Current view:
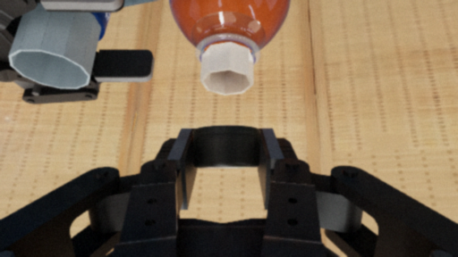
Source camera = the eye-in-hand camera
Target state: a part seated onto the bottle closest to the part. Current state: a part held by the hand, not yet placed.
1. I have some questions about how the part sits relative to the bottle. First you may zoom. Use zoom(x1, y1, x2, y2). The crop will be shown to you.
zoom(120, 40, 260, 180)
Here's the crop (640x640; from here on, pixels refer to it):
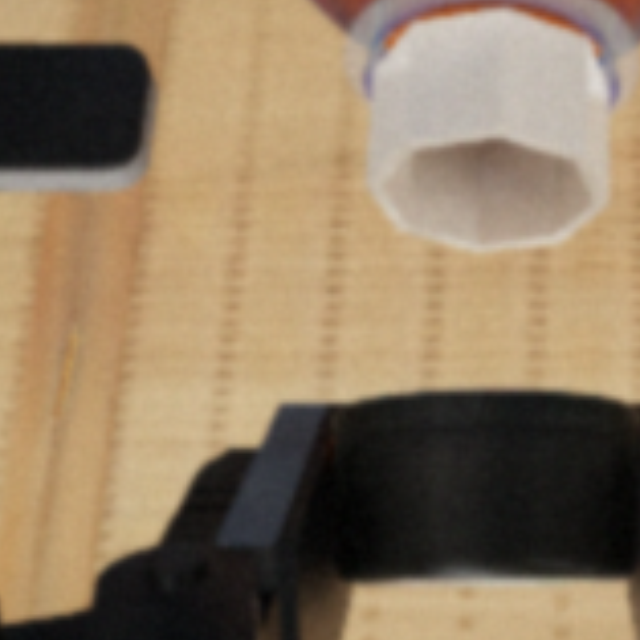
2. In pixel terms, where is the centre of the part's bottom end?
(485, 412)
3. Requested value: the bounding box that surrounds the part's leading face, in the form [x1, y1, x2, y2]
[332, 387, 637, 432]
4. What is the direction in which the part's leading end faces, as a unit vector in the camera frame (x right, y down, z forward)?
[-0.01, -0.99, 0.15]
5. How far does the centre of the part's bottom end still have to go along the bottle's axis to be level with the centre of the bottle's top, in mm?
22.6 mm
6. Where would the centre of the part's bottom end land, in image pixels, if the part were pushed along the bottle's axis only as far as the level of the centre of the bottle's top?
(491, 215)
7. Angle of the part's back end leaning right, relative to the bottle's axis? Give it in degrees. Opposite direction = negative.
2.4
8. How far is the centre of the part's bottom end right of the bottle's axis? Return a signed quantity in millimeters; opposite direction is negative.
0.3
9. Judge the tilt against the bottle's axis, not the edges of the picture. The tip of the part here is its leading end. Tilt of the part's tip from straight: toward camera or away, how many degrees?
Toward, 13.1°
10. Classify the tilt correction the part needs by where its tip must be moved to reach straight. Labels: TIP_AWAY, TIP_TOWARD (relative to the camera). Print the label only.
TIP_AWAY
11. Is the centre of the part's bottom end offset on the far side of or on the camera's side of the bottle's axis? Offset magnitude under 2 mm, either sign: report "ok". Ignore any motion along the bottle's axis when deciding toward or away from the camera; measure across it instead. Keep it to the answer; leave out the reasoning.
far side
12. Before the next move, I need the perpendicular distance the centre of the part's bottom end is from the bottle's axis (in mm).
4.0 mm
